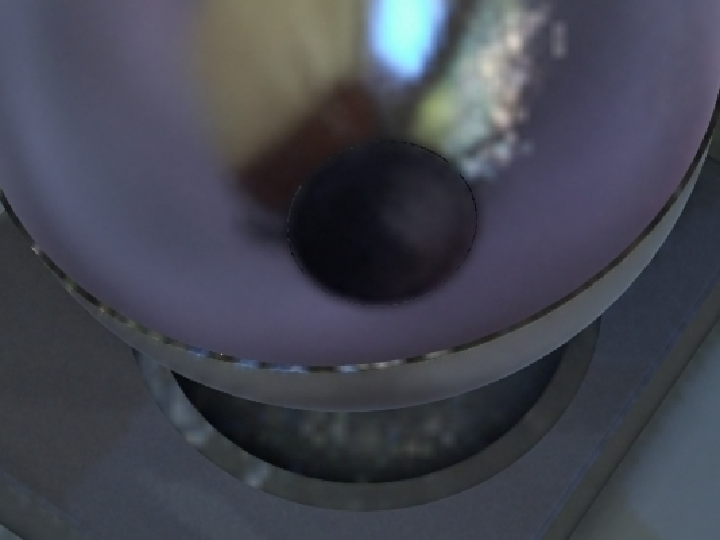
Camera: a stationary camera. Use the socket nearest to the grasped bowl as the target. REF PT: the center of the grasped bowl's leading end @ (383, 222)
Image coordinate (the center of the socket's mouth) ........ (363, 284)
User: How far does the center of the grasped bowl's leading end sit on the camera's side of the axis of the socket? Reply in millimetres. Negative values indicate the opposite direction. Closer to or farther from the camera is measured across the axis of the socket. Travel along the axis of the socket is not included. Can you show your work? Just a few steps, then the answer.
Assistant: Bottom at (383, 222), socket at (363, 284)
Gap along the axis ≈ 14.0 mm
Pushed straight in, it lands at (383, 256)
Its miss has a component of 28.1 px away from the camera
Scale that way ≈ 4.72 px/mm
Offset = 28.1 / 4.72 = 6.0 mm
=> -6.0

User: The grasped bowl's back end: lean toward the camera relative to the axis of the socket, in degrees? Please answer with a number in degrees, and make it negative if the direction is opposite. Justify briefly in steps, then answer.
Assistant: If it were straight, the grasped bowl would be seen about 27° from end-on
It's seen about 30° from end-on
Its back end leans 30 - 27 = 3° away from the camera, so its bottom points toward the camera
=> -3

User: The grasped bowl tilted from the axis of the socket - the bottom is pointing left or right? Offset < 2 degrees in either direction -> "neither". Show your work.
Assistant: Bottom at (383, 222)
50 mm back along its center line: (353, 73)
If it were straight, that would be at (384, 82)
The difference has a component of 31.5 px left
At about 6.07 px/mm, that's 31.5 / 6.07 = 5.2 mm
Its back end leans asin(5.2 / 50) = 6° that way, so its bottom points right
=> right
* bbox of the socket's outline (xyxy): [154, 102, 574, 482]
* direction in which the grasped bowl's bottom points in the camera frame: [0.11, 0.47, 0.88]
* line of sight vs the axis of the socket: 26 degrees
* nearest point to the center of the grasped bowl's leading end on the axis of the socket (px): (363, 251)
